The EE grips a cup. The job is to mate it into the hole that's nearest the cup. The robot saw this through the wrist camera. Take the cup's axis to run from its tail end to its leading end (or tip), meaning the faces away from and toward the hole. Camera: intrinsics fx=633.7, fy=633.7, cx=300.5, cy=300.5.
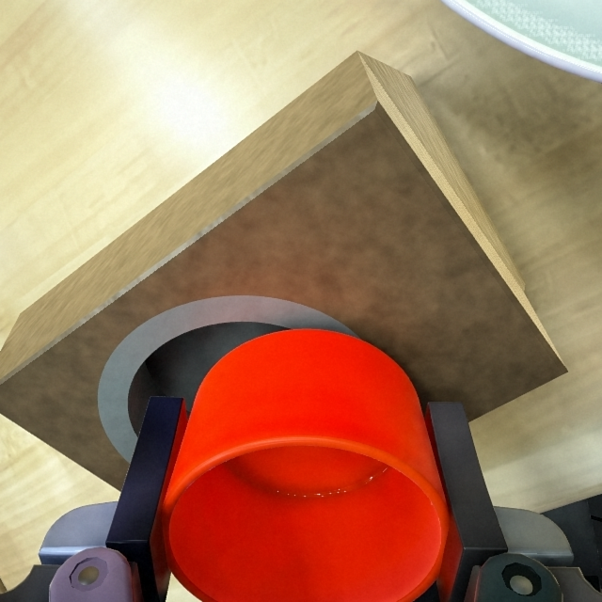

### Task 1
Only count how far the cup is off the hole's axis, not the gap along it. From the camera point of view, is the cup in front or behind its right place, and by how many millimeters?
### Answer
In front, 3 mm

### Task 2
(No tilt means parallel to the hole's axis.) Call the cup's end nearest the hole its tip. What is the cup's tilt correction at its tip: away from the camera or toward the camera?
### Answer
The tip needs 4° toward the camera.

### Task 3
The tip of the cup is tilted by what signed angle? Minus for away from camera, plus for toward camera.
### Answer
-4°

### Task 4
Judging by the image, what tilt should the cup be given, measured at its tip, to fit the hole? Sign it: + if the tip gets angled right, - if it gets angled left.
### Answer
-3°

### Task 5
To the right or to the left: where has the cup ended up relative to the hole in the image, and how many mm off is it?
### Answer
To the right, 14 mm

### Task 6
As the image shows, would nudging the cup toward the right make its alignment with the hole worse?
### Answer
Yes

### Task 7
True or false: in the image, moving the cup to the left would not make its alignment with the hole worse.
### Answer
True
